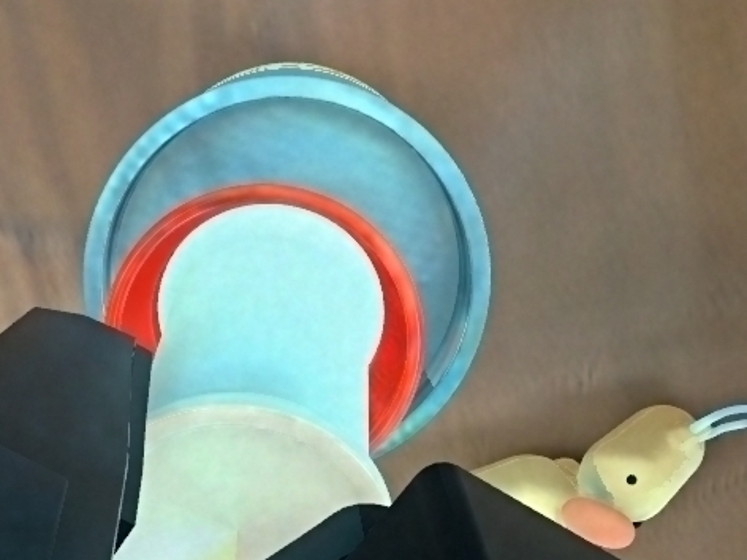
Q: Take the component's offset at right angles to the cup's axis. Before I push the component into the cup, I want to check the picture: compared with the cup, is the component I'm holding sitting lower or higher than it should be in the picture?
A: higher
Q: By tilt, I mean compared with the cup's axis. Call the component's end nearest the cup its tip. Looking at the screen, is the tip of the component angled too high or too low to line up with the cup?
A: Too high
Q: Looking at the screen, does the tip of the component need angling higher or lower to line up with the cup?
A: Lower
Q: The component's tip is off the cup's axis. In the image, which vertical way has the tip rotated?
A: Up
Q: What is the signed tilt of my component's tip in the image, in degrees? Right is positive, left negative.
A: 2°
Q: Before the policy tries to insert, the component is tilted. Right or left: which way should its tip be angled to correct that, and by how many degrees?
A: Left, 2 degrees
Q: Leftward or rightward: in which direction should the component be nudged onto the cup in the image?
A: Leftward
